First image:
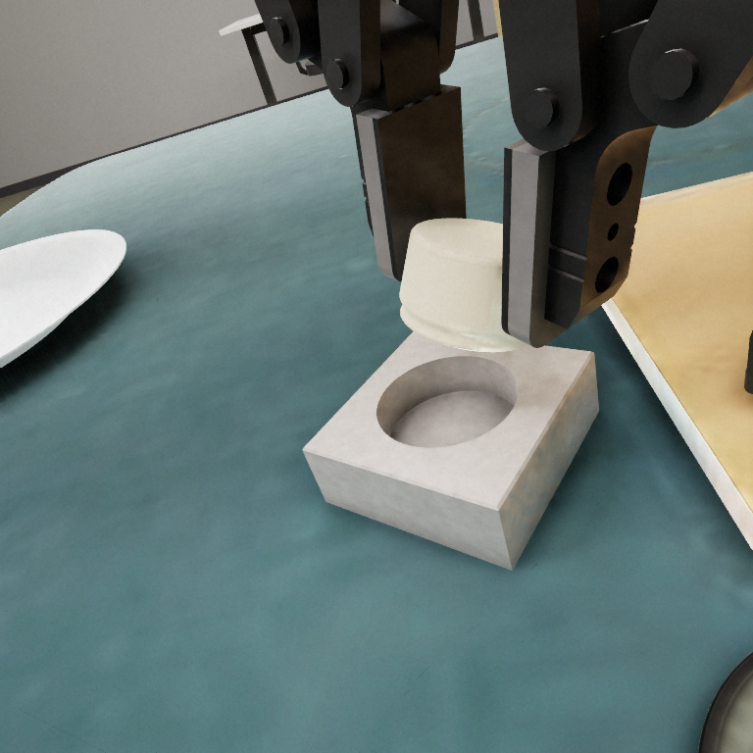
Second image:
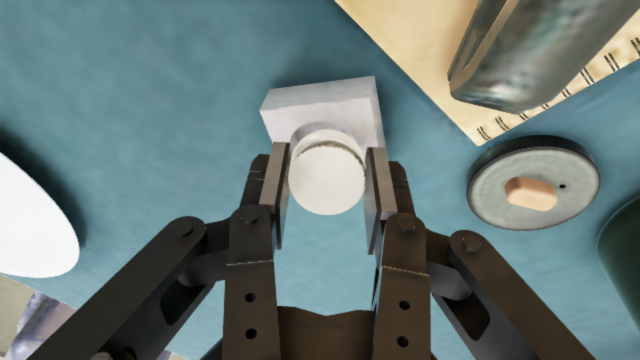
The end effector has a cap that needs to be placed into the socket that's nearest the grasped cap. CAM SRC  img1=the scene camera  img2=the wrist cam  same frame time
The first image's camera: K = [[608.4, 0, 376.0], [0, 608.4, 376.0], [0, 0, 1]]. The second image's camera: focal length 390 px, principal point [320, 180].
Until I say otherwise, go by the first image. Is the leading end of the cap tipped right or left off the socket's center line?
Left
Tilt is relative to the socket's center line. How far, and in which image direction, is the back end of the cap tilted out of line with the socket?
21° to the right
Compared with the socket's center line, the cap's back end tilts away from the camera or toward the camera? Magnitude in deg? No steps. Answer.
Away, 6°
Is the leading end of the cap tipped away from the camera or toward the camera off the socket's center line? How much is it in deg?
Toward, 6°
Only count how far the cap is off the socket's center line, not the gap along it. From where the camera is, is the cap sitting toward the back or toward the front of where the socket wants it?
back
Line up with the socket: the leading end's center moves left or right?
Left
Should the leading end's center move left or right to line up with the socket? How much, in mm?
Left, 8.9 mm
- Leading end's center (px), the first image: [468, 321]
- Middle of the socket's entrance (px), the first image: [445, 398]
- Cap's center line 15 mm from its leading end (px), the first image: [480, 255]
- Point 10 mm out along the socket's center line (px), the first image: [436, 363]
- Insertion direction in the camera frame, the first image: [0.27, 0.79, 0.55]
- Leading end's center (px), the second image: [327, 163]
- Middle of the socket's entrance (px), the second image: [324, 150]
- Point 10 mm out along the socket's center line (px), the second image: [320, 164]
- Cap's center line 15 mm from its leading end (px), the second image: [327, 177]
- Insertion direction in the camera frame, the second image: [0.18, -0.69, 0.71]
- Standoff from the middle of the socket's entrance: 17.5 mm
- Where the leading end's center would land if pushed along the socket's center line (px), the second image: [333, 137]
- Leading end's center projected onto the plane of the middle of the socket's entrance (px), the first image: [481, 384]
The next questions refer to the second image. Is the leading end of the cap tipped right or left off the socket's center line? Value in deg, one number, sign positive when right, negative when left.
-5
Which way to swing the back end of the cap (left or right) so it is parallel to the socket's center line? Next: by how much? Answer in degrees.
Left, 5°
